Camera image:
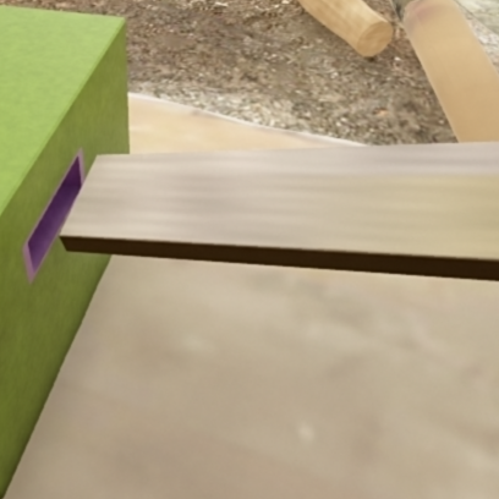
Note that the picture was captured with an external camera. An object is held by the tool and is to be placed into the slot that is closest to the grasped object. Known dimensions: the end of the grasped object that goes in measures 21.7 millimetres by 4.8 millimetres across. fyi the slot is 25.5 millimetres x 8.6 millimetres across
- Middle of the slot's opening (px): (57,212)
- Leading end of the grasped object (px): (82,201)
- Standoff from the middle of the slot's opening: 5.5 mm
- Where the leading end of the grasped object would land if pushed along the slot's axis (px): (55,196)
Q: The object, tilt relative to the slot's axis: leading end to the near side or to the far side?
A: Far side
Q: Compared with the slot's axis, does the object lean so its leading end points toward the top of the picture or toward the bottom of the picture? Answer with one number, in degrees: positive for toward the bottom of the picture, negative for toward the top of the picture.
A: 8.7
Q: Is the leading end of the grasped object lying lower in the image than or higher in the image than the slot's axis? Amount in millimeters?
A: Higher, 2.9 mm
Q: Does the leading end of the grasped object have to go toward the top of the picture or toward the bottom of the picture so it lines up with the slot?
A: Down
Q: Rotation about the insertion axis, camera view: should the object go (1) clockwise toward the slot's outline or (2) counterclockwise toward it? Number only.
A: 1
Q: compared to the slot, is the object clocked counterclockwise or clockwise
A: counterclockwise
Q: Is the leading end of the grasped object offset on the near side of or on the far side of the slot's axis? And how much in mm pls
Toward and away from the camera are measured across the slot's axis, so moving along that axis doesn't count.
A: Near side, 2.8 mm
